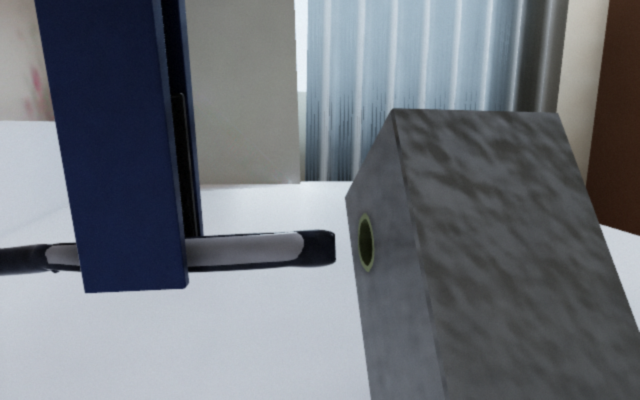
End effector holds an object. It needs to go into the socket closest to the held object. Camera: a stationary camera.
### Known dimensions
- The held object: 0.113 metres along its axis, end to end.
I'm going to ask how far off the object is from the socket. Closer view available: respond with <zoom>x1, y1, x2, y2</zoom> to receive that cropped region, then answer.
<zoom>210, 180, 410, 380</zoom>
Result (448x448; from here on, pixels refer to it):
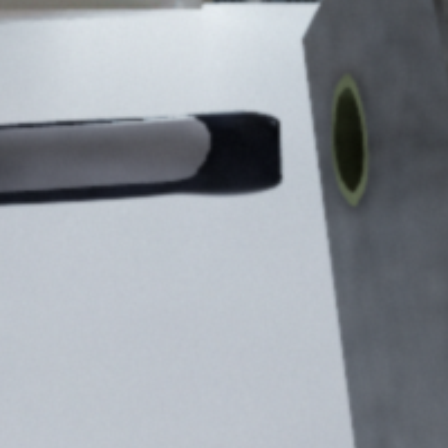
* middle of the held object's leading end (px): [281, 151]
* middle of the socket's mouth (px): [348, 139]
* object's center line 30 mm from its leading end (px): [44, 159]
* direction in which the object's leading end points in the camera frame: [1.00, -0.04, -0.02]
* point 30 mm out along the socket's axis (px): [100, 148]
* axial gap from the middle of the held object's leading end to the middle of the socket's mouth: 7.2 mm
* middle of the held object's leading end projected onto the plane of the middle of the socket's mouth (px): [335, 149]

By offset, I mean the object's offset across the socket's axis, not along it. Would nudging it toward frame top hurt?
No

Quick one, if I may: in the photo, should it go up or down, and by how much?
Up, 1.1 mm

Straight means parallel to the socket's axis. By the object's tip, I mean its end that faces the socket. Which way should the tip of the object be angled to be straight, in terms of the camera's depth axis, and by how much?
Away from the camera, 13°

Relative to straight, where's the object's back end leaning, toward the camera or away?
It's leaning away from the camera.

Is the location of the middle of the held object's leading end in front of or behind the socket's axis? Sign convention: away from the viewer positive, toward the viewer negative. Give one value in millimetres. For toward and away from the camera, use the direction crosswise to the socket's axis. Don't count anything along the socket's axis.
5.6

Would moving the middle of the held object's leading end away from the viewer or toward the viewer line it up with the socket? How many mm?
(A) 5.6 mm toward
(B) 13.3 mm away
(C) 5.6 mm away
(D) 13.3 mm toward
A
